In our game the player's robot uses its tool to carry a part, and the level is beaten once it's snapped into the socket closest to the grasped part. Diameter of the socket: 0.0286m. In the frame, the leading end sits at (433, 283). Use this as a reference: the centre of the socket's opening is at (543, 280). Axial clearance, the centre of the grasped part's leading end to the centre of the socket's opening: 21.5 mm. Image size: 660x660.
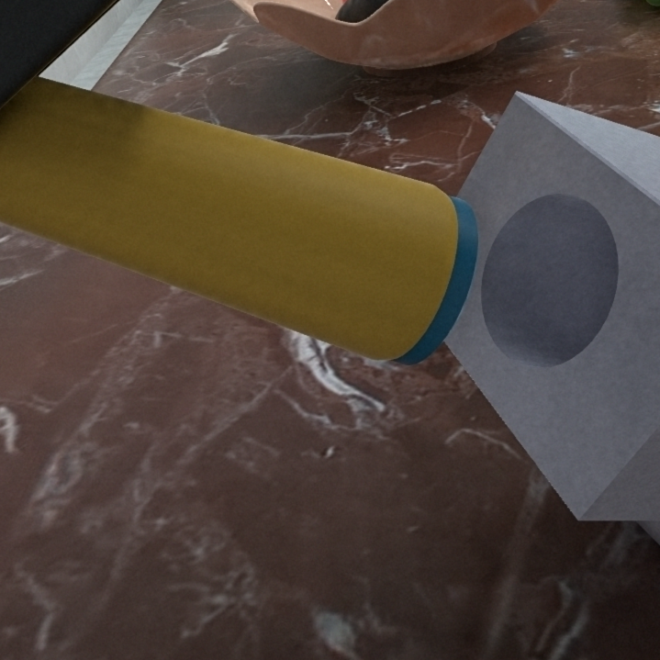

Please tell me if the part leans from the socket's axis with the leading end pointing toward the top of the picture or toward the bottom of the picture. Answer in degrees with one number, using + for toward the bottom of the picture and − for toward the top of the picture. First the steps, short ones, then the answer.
Leading end at (433, 283)
50 mm back along its center line: (116, 181)
If it were straight, that would be at (121, 231)
The difference has a component of 49.6 px toward the top of the picture
At about 7.65 px/mm, that's 49.6 / 7.65 = 6.5 mm
Its back end leans asin(6.5 / 50) = 7° that way, so its leading end points toward the bottom of the picture
Final answer: +7
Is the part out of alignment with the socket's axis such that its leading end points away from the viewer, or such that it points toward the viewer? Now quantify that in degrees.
toward, 13°
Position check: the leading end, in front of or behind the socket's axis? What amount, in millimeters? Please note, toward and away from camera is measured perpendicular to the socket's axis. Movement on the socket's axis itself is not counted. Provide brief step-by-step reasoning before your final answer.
Leading end at (433, 283), socket at (543, 280)
Gap along the axis ≈ 21.5 mm
Pushed straight in, it lands at (536, 300)
Its miss has a component of 2.9 px away from the viewer
Scale that way ≈ 4.62 px/mm
Offset = 2.9 / 4.62 = 0.6 mm
Final answer: behind, 0.6 mm
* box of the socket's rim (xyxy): [481, 194, 618, 367]
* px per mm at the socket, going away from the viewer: 4.6
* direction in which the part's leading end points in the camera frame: [0.93, 0.27, 0.24]
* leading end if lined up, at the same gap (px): (440, 262)
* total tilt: 15°
